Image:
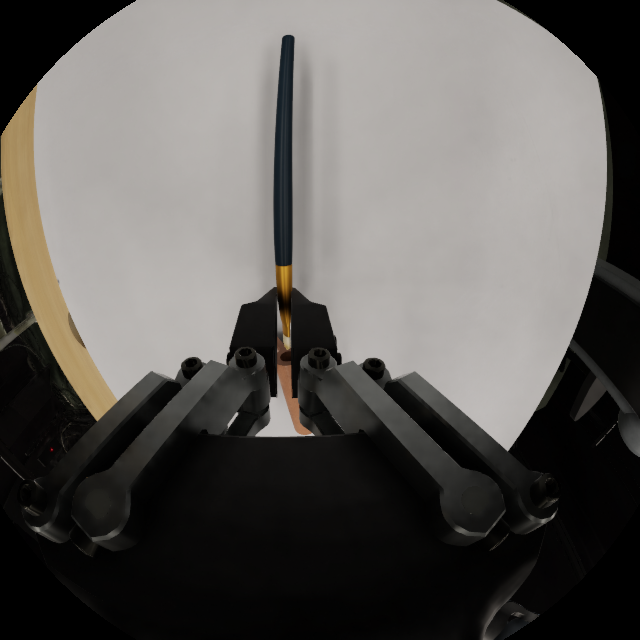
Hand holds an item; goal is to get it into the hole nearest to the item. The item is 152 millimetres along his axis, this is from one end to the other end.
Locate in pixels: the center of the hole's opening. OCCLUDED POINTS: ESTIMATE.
[288, 356]

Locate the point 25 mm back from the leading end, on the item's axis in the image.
[285, 304]

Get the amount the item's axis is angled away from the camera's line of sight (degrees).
56

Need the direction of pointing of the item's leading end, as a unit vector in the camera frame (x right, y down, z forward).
[-0.02, 0.89, 0.46]

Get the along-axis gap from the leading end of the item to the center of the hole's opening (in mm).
3.0

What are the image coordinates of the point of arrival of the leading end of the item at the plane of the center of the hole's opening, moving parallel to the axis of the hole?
[288, 354]

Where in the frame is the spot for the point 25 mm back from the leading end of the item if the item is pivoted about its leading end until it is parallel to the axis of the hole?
[277, 305]

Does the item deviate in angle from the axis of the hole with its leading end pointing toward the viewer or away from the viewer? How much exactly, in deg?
0 degrees

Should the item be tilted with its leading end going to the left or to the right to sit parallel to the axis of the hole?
Right

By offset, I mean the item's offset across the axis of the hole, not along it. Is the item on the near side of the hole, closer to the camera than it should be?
No

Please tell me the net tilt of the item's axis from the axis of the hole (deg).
8
